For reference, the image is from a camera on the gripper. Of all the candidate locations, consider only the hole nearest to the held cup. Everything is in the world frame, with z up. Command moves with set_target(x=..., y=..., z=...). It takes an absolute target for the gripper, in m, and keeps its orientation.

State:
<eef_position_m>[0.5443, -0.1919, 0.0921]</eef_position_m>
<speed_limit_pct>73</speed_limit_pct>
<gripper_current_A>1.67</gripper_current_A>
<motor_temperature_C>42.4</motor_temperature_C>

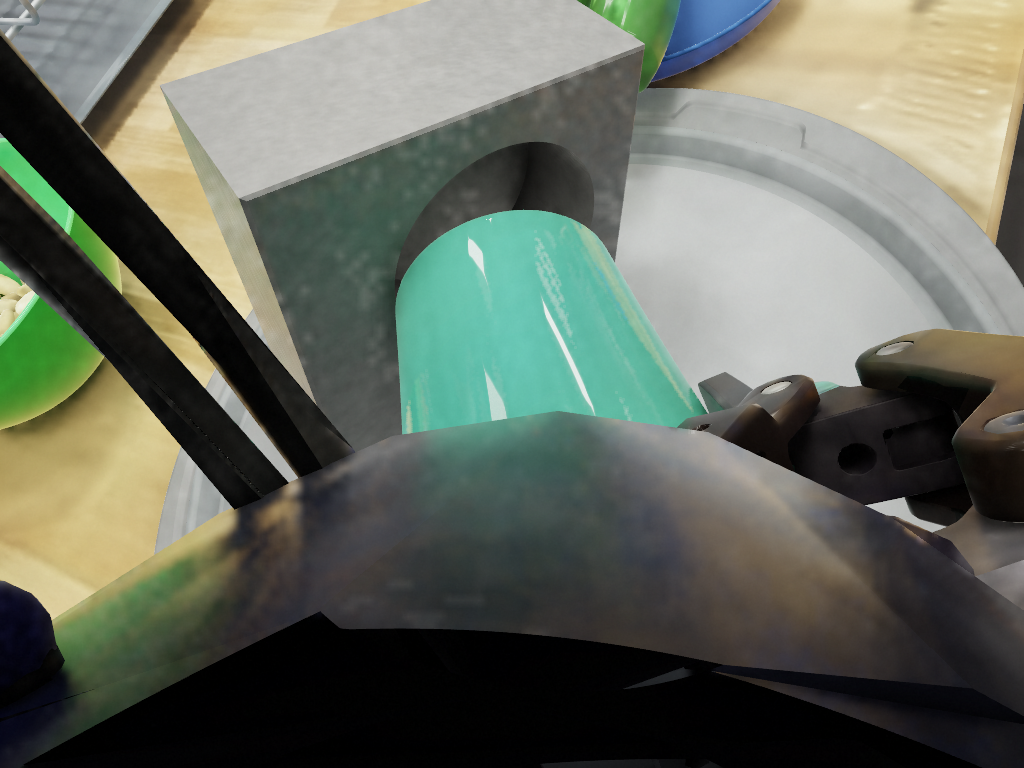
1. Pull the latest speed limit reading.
73%
